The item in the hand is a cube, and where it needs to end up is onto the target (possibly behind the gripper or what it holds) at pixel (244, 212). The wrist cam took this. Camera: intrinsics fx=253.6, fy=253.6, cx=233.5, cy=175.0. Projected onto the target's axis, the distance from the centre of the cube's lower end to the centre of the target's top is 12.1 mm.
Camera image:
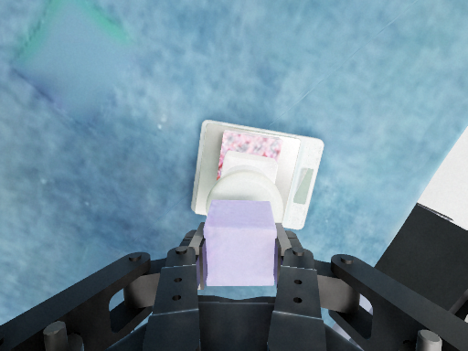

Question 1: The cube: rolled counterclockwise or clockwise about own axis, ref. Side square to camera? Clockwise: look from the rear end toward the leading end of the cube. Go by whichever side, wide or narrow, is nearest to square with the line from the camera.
counterclockwise
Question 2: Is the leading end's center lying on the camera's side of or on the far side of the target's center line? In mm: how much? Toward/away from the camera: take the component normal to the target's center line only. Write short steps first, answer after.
Leading end at (241, 224), target at (244, 212)
Gap along the axis ≈ 12.1 mm
Pushed straight on, it lands at (241, 216)
Its miss has a component of 4.4 px away from the camera
Scale that way ≈ 1.35 px/mm
Offset = 4.4 / 1.35 = 3.3 mm
Answer: 3.3 mm to the far side
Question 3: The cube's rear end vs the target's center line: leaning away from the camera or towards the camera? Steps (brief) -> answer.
If it were straight, the cube would be seen about 24° from end-on
It's seen about 31° from end-on
Its rear end leans 31 - 24 = 7° away from the camera, so its leading end points towards the camera
Answer: away
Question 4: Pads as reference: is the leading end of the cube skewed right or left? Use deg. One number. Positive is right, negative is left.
0
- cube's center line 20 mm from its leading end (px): (240, 242)
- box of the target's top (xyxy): [209, 178, 279, 244]
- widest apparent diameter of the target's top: 71 px
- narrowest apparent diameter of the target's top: 66 px
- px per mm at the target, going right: 1.4
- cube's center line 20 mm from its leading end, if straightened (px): (240, 238)
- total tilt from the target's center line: 6 deg
